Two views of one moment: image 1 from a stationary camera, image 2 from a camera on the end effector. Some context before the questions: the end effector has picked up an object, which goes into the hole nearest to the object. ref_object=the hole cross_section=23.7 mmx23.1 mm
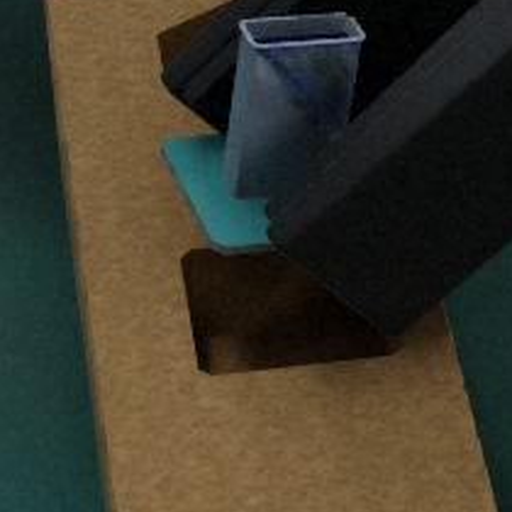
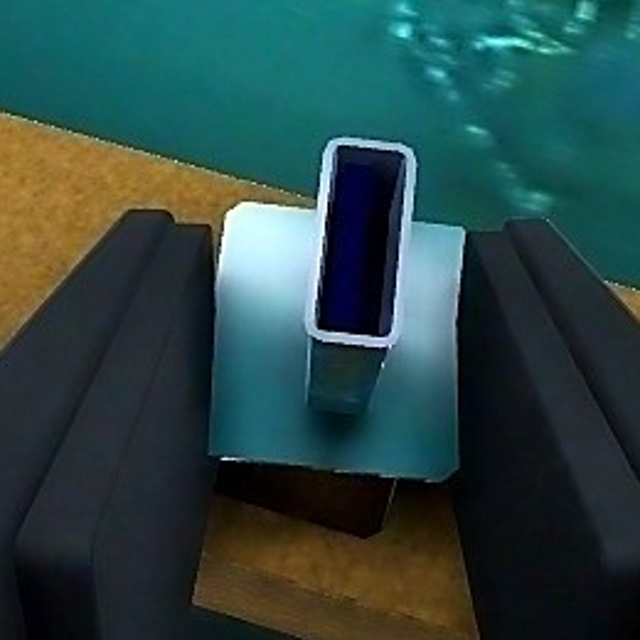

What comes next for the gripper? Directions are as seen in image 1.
Swing the object's rear end 9° to the left and 4° toward the viewer, pivoting on its bottom. Turn it 11° clockwise, as seen from its rear end. Move the object 0.0009 m to the right and 0.0031 m toward the viewer. Then guide it straight in.
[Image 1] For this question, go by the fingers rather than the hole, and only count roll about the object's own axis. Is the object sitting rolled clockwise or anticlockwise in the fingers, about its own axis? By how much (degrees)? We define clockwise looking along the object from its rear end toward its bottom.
Clockwise, 5°
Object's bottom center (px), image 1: (277, 201)
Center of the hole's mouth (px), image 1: (290, 301)
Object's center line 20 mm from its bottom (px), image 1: (299, 54)
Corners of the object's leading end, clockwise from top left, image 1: (156, 156), (337, 141), (400, 247), (213, 265)
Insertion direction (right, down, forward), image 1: [0.00, 0.76, 0.64]
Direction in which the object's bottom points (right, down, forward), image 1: [-0.15, 0.80, 0.58]
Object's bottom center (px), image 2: (338, 344)
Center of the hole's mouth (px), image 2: (299, 396)
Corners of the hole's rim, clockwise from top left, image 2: (229, 268), (440, 328), (379, 543), (144, 471)
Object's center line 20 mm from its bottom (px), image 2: (353, 255)
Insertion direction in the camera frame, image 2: [-0.06, 0.43, 0.90]
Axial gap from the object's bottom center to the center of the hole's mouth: 0.0123 m
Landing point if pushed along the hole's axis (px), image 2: (332, 400)
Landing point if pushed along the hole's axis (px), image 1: (281, 284)
